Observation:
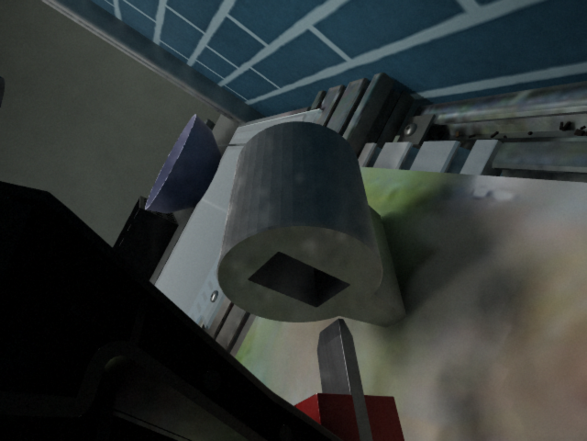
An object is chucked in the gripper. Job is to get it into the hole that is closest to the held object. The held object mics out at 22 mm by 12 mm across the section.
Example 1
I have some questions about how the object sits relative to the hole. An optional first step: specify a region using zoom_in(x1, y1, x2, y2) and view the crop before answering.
zoom_in(210, 151, 500, 441)
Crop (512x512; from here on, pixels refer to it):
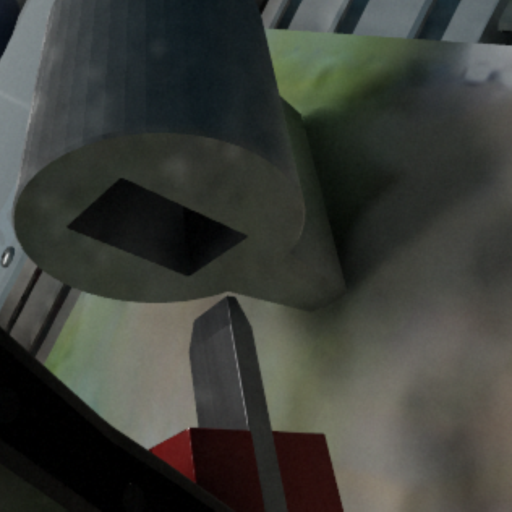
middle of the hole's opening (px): (158, 231)
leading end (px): (214, 308)
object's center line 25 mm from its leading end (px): (243, 491)
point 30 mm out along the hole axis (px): (162, 426)
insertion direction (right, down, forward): [-0.01, -0.71, 0.70]
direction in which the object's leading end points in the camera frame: [-0.08, -0.77, 0.64]
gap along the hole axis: 11.0 mm
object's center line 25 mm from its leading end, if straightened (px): (230, 488)
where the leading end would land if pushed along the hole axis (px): (208, 248)

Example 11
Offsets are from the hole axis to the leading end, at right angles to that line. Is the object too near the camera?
No

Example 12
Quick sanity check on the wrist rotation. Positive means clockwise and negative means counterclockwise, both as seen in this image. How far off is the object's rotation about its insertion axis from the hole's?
-9°

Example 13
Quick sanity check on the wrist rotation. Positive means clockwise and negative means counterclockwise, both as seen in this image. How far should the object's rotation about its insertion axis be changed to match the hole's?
9°

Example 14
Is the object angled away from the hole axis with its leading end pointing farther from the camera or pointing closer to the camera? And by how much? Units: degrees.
closer, 6 degrees

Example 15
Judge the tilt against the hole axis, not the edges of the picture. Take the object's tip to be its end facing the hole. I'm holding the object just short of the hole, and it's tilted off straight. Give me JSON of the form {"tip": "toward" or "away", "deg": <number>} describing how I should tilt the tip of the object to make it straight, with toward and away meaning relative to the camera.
{"tip": "away", "deg": 6}

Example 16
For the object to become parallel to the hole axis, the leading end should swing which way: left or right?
right

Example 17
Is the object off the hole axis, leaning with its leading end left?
yes
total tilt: 7 degrees
